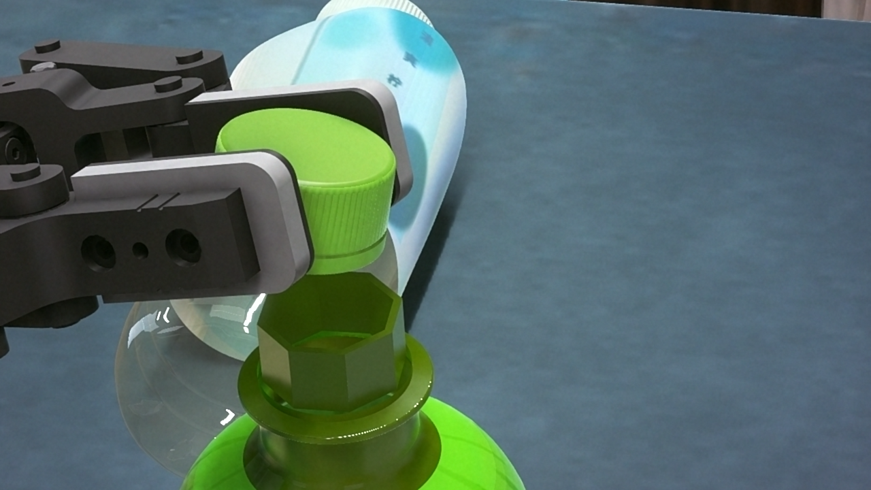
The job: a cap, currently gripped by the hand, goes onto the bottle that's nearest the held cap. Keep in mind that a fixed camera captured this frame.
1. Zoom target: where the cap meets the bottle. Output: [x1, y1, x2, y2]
[170, 110, 470, 410]
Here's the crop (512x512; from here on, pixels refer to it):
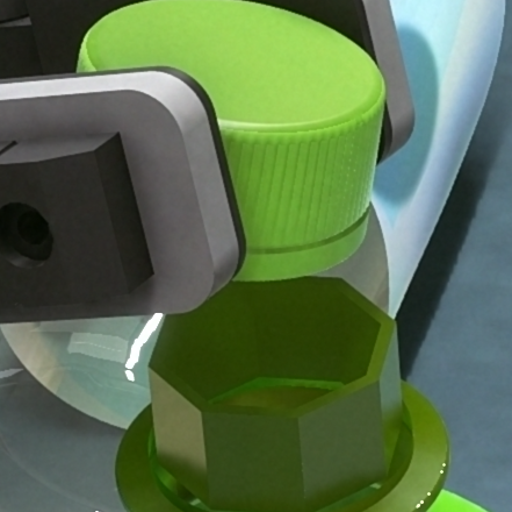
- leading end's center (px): [211, 206]
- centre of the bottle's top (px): [271, 343]
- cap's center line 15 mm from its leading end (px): [234, 67]
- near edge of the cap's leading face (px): [222, 280]
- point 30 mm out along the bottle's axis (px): [249, 90]
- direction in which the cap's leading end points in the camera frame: [-0.16, 0.88, 0.45]
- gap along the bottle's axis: 16.7 mm
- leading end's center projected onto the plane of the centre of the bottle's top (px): [225, 344]
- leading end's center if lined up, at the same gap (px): [259, 205]
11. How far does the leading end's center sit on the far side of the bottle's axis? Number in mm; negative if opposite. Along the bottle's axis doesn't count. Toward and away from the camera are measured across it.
0.6
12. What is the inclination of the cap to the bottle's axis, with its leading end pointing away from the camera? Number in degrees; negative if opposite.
-7
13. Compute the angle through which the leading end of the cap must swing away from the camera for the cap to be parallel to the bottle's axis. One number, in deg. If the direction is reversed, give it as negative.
7
